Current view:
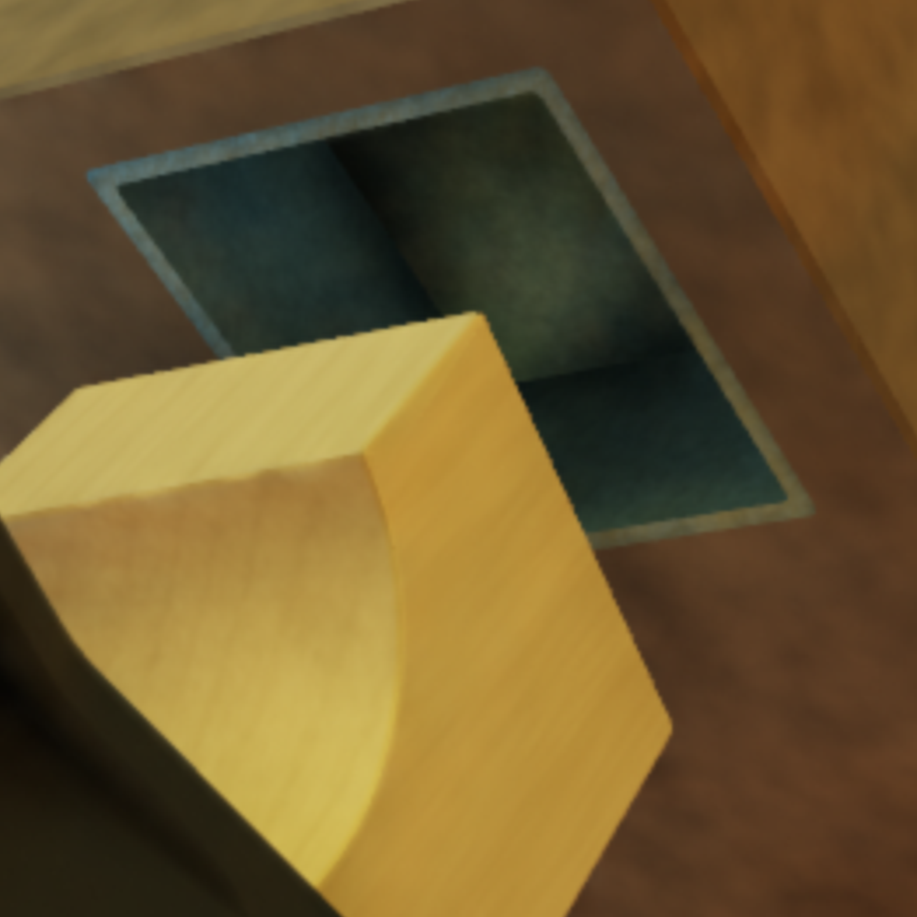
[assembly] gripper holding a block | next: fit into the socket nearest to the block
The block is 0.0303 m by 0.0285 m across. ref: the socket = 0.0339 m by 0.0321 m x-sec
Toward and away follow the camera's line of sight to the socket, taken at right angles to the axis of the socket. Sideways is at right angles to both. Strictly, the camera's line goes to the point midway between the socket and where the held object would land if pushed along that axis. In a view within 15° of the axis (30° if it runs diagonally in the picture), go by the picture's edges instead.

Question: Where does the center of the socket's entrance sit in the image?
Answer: (457, 346)
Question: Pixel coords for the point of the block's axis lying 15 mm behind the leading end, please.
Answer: (259, 711)
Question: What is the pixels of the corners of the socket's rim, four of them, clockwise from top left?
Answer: (112, 186), (537, 89), (791, 501), (389, 565)
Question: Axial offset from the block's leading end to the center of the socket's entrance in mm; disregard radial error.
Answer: 15 mm
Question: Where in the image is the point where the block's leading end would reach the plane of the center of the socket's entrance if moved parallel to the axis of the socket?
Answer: (473, 396)
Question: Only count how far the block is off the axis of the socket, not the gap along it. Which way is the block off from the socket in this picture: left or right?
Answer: right
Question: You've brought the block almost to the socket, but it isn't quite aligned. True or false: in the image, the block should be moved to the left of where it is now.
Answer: True
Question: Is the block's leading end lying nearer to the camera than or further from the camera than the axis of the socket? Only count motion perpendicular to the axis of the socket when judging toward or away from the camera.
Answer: further
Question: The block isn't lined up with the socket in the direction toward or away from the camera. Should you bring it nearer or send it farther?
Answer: Nearer
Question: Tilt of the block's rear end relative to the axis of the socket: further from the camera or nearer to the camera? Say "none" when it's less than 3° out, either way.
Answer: nearer
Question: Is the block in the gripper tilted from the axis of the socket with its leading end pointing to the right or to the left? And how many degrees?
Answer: 6° right
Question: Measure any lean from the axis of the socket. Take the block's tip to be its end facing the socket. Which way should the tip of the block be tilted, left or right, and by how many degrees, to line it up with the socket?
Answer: Left, 6 degrees
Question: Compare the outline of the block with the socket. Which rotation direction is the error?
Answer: Clockwise
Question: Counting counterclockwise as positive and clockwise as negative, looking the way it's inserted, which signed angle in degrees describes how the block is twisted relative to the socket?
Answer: -2°
